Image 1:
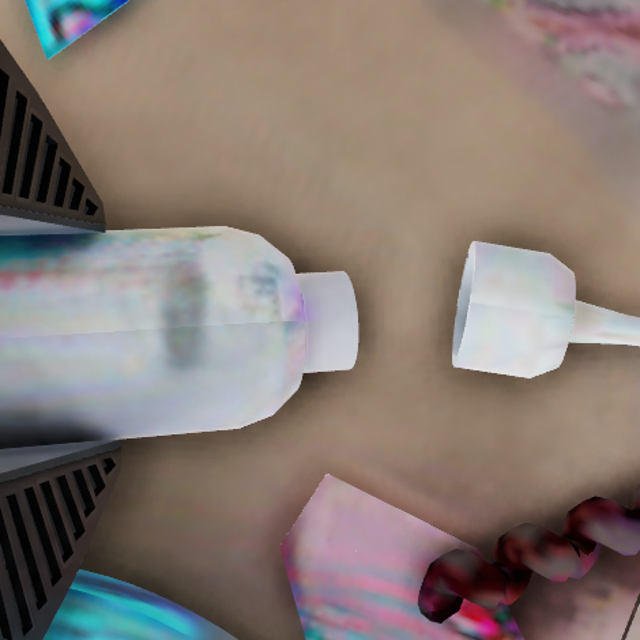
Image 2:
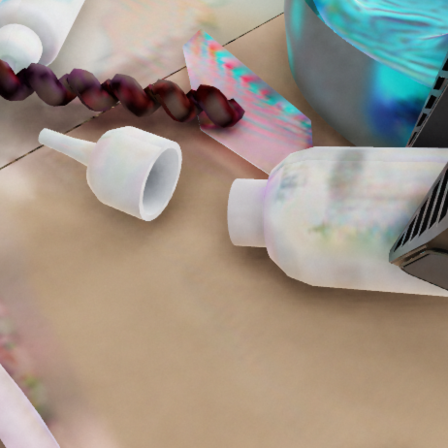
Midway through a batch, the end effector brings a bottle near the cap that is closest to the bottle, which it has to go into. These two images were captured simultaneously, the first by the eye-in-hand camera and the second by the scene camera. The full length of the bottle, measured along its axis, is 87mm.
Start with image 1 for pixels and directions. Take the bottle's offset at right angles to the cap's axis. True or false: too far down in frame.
True
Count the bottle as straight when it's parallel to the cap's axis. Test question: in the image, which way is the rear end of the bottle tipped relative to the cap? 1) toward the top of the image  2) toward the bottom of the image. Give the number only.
2
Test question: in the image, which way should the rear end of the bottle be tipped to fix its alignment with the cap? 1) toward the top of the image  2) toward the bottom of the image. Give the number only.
1
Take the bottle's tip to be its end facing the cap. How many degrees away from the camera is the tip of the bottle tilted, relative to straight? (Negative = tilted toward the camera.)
13°
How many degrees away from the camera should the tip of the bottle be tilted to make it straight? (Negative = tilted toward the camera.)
-13°
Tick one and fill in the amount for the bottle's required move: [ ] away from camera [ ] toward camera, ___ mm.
Toward camera, 5.2 mm
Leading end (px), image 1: [345, 320]
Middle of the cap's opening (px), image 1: [463, 303]
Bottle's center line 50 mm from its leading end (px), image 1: [9, 341]
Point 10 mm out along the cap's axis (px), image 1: [400, 293]
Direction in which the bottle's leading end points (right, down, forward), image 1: [0.93, -0.08, 0.36]
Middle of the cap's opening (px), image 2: [161, 181]
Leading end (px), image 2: [236, 211]
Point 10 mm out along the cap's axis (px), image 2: [198, 196]
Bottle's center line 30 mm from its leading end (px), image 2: [369, 217]
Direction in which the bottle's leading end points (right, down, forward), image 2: [-0.92, 0.01, 0.40]
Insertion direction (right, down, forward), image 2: [-0.85, -0.29, 0.45]
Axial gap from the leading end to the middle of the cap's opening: 17.5 mm
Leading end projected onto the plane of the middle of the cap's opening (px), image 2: [171, 186]
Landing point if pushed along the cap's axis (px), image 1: [455, 337]
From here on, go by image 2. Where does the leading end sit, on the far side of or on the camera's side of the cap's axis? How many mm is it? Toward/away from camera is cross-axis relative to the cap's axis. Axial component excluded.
Far side, 7.5 mm
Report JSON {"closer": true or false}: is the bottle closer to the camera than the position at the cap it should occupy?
{"closer": false}
